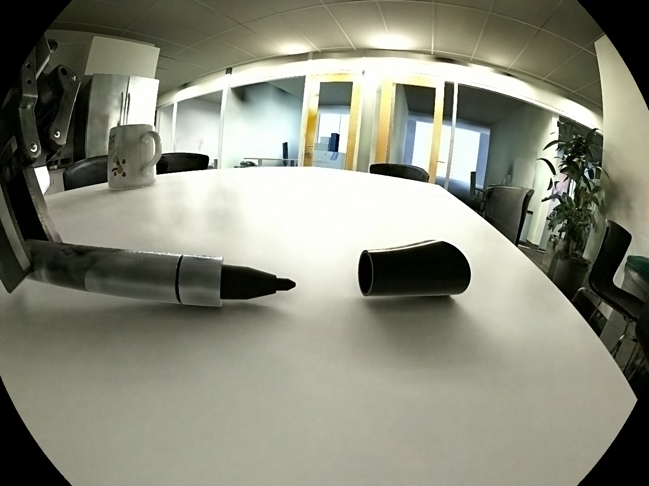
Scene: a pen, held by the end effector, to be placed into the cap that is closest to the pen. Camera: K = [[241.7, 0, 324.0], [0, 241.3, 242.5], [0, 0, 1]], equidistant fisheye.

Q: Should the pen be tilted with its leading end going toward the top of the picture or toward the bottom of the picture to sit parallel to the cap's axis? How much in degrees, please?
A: up, 1°
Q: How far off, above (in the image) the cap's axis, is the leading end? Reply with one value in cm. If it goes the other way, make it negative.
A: -0.36
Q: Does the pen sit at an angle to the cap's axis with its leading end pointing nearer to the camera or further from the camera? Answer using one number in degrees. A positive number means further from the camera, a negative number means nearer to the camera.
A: +11
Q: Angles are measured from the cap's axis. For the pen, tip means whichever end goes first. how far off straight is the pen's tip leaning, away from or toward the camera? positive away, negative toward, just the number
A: +11°
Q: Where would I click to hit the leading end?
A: (295, 284)
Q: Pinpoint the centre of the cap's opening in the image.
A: (365, 273)
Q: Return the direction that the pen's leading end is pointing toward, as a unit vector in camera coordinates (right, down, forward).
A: [0.94, 0.07, 0.34]
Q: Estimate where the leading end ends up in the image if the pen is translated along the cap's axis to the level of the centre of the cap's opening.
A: (363, 283)
